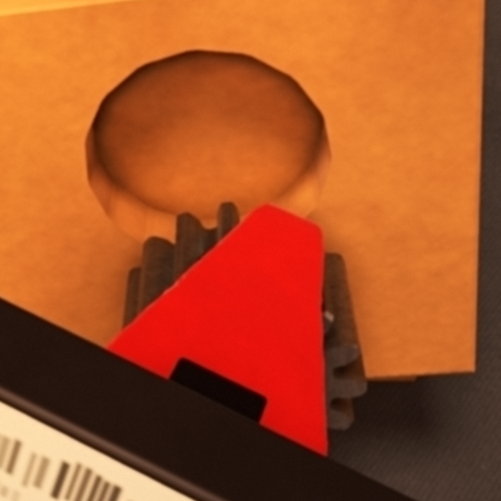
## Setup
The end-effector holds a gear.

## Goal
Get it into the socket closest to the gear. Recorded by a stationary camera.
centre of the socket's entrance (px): [206, 161]
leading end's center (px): [237, 291]
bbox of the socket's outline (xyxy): [85, 51, 329, 259]
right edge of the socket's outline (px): [331, 157]
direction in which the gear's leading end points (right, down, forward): [0.09, -0.51, 0.85]
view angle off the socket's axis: 31.1 deg
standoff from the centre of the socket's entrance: 2.1 mm
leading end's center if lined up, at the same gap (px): [206, 167]
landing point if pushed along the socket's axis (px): [237, 285]

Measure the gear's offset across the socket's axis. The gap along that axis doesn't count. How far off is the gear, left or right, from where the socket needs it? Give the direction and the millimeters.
5.0 mm right

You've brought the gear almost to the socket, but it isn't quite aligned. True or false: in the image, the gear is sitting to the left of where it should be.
False

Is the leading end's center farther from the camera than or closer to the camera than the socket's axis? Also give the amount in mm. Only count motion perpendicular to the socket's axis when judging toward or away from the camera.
28.0 mm farther
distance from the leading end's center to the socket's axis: 28.5 mm
